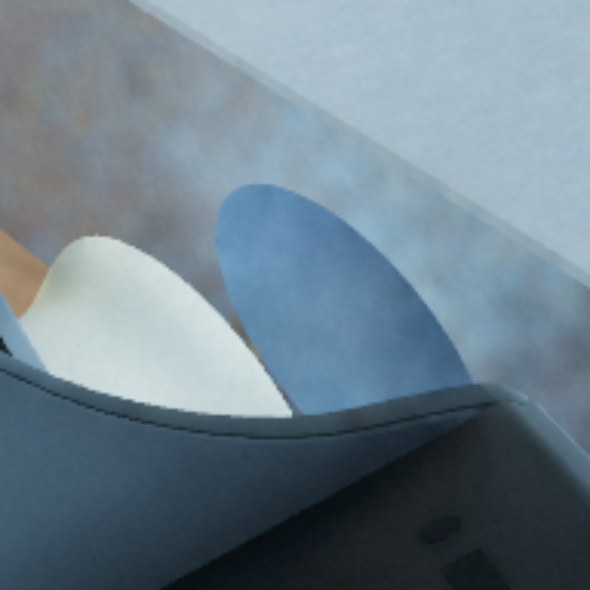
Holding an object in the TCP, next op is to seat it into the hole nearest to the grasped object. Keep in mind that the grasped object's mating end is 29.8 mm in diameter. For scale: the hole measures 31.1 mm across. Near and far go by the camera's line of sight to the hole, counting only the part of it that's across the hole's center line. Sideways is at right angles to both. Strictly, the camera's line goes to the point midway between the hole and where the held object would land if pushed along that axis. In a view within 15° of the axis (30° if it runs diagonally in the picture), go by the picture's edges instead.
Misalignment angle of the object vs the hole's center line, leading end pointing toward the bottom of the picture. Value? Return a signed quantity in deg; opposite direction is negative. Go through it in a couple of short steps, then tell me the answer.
Leading end at (188, 395)
10 mm back along its center line: (91, 468)
If it were straight, that would be at (90, 467)
The difference has a component of 1.9 px toward the bottom of the picture
At about 13.18 px/mm, that's 1.9 / 13.18 = 0.1 mm
Its tail end leans asin(0.1 / 10) = 1° that way, so its leading end points toward the top of the picture
Answer: -1

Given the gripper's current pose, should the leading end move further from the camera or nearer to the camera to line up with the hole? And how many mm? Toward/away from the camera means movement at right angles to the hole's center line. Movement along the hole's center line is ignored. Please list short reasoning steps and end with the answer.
Leading end at (188, 395), hole at (346, 347)
Gap along the axis ≈ 14.3 mm
Pushed straight in, it lands at (322, 296)
Its miss has a component of 12.9 px nearer to the camera
Scale that way ≈ 5.33 px/mm
Offset = 12.9 / 5.33 = 2.4 mm
Answer: 2.4 mm further
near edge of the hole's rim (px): (420, 296)
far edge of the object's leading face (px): (136, 436)
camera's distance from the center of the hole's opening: 18.2 cm
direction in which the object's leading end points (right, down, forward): [0.79, -0.54, 0.30]
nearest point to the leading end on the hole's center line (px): (214, 447)
